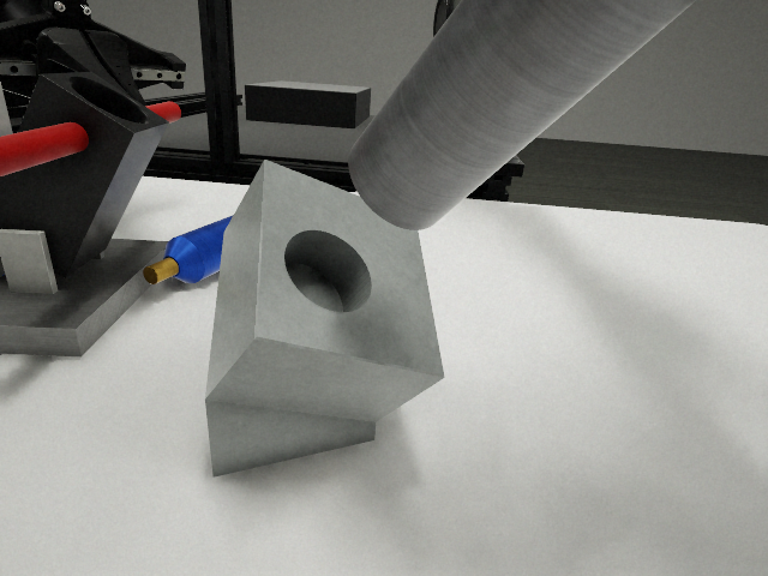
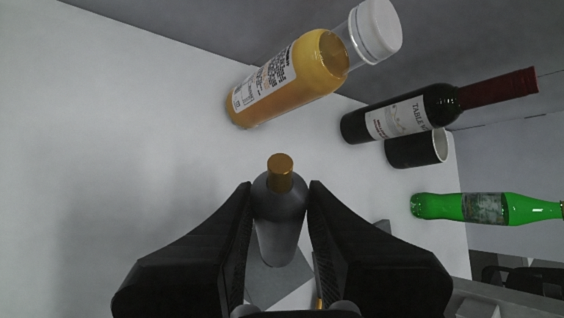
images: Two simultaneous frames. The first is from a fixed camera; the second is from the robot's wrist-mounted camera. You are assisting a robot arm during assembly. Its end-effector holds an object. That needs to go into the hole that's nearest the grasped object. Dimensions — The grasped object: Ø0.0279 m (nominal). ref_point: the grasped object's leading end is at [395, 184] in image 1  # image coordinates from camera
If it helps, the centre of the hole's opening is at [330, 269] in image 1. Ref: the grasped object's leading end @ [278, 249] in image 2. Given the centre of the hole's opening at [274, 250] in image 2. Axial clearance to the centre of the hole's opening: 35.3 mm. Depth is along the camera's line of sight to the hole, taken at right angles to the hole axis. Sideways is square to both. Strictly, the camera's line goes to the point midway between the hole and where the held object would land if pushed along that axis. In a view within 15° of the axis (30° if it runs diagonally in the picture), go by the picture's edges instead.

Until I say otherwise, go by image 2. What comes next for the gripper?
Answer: Tilt the object's back end 9 degrees down in the image, pivoting on its leading end. Move the object 1.5 mm left and 2.1 mm up in the image. Then guide it straight in.
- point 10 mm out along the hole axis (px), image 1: [346, 250]
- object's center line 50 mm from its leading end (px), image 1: [546, 23]
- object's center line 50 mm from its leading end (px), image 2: [278, 228]
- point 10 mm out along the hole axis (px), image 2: [275, 249]
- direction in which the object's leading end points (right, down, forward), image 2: [-0.02, 0.58, 0.82]
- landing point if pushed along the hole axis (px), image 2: [276, 253]
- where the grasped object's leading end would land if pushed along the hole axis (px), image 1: [329, 262]

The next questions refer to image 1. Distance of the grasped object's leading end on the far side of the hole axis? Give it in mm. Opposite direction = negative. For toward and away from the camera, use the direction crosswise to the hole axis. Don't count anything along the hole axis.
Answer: 2.0
